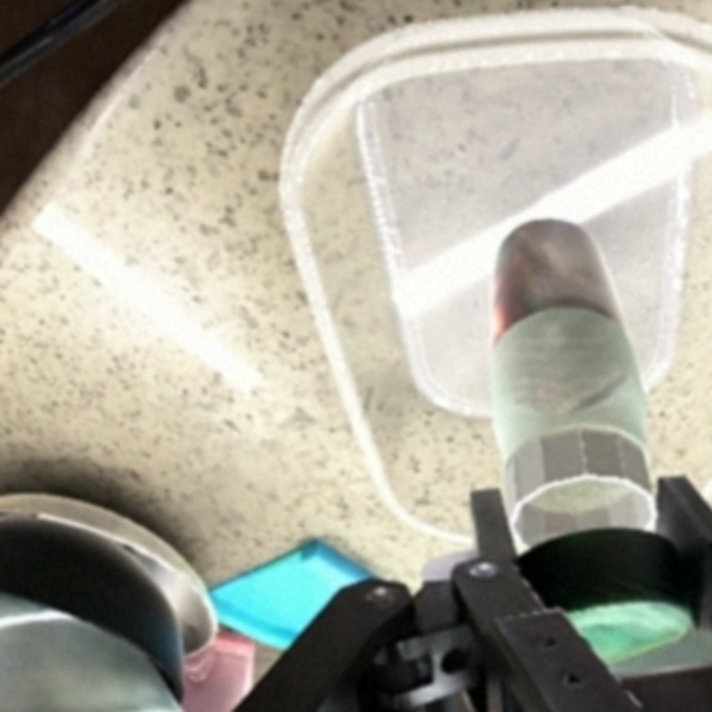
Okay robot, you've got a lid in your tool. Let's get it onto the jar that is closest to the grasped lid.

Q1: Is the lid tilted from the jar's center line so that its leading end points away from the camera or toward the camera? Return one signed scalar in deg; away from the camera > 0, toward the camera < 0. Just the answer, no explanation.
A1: -5
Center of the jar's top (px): (583, 521)
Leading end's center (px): (590, 570)
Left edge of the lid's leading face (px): (500, 585)
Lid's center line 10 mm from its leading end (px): (597, 610)
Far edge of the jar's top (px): (588, 559)
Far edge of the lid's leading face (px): (594, 604)
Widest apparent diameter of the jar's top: 148 px
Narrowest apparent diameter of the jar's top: 83 px
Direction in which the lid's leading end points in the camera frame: [-0.07, -0.84, 0.54]
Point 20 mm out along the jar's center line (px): (592, 594)
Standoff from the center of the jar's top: 13.5 mm
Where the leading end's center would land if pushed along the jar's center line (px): (584, 522)
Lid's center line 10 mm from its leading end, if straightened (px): (595, 609)
